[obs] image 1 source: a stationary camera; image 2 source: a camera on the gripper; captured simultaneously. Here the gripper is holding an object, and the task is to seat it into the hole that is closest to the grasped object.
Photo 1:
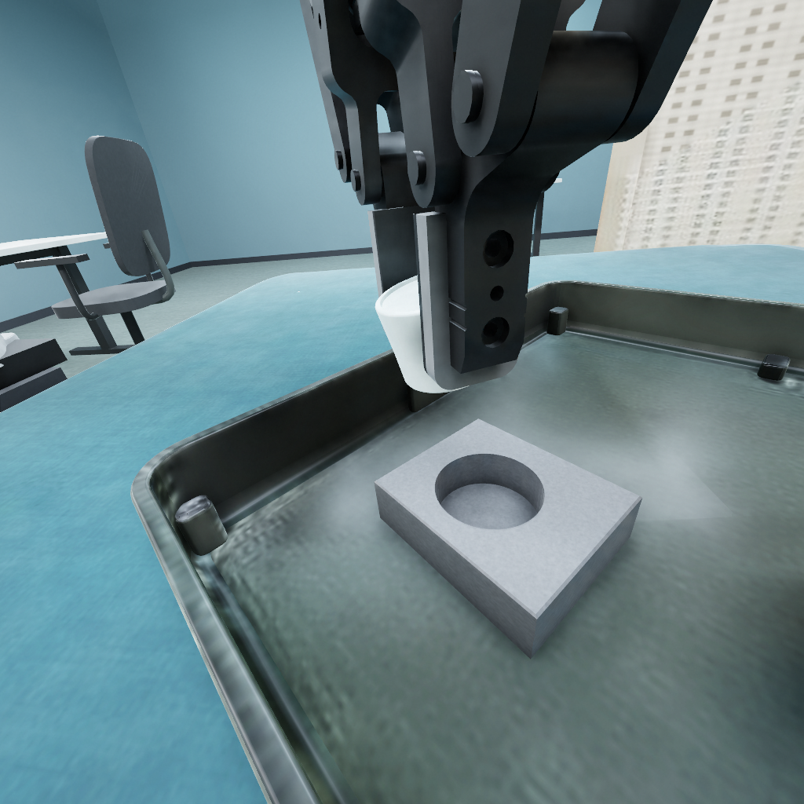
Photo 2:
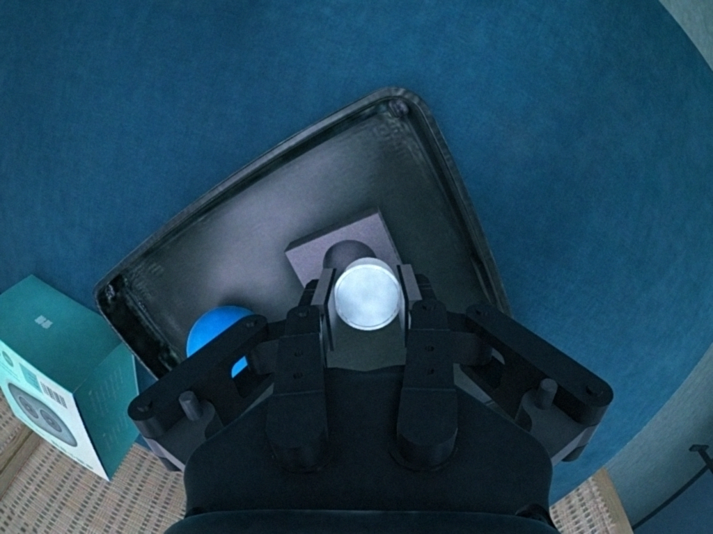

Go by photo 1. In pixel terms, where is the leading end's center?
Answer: (449, 366)

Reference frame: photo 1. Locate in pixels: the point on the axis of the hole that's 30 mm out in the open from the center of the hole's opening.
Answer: (490, 407)

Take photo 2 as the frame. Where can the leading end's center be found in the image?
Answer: (368, 284)

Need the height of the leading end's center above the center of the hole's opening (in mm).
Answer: 39.8 mm

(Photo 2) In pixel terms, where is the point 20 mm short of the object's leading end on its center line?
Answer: (367, 295)

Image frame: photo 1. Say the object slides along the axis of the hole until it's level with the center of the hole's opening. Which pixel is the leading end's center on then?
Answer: (452, 470)

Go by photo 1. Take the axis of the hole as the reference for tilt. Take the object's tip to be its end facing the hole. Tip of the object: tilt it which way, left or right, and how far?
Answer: 11° to the left

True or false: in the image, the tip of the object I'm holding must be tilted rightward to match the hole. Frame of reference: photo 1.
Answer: False

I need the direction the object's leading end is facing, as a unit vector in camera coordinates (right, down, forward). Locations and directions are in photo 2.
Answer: [0.05, -0.20, 0.98]

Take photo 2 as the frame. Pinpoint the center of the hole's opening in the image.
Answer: (350, 266)

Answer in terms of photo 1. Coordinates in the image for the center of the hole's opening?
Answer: (488, 486)

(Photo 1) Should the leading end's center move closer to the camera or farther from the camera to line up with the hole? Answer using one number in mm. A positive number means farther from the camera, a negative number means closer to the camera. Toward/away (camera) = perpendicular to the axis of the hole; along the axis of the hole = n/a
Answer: -7.3

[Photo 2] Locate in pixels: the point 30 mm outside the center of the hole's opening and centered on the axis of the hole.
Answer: (347, 288)

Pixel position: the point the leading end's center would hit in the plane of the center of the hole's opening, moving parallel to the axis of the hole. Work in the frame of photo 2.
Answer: (368, 255)

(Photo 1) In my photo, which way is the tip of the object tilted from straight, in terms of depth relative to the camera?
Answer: Away from the camera

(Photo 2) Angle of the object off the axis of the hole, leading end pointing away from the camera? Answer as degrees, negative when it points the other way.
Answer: 12
